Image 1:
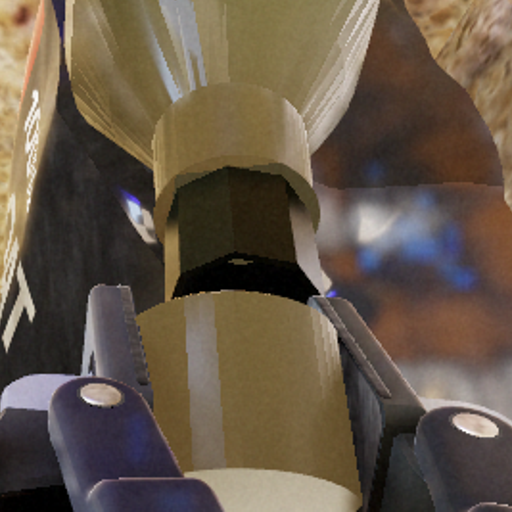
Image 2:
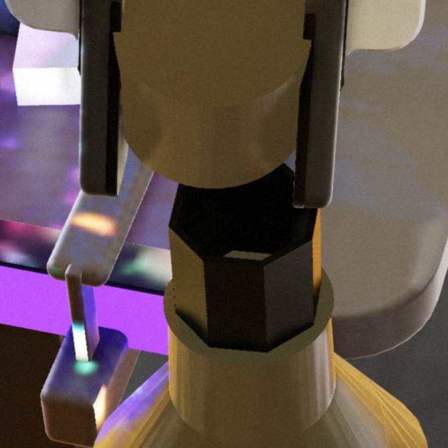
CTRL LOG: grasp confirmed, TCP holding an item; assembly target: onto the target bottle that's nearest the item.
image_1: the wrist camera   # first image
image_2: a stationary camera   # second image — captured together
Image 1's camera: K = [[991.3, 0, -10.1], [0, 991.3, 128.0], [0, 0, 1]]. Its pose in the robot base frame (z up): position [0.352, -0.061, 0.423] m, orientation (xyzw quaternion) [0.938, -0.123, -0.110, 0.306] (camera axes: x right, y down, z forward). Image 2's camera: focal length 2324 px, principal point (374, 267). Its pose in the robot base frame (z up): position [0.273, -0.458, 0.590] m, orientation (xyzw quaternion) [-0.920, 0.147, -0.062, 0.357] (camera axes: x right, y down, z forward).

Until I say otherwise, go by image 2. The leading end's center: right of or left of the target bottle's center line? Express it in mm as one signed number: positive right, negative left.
-5
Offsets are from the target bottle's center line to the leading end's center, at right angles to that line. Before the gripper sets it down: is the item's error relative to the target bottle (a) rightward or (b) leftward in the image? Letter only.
b
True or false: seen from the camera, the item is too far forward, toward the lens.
False
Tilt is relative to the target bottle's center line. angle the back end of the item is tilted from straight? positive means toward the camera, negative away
+14°
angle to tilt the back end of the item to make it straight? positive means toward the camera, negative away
-14°
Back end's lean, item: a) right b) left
a
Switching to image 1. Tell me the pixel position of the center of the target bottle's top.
(244, 308)
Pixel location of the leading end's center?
(226, 341)
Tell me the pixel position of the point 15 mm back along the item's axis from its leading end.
(234, 437)
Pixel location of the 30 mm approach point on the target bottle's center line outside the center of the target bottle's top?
(259, 461)
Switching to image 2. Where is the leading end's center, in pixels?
(212, 108)
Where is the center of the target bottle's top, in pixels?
(245, 211)
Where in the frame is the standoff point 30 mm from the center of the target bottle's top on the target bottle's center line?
(239, 82)
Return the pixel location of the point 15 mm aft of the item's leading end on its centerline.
(212, 59)
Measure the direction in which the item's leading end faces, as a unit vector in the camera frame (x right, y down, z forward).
[-0.06, 0.48, 0.87]
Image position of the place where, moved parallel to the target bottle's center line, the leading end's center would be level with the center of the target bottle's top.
(216, 174)
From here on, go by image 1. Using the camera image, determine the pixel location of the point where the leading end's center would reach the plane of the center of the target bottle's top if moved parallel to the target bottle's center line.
(221, 268)
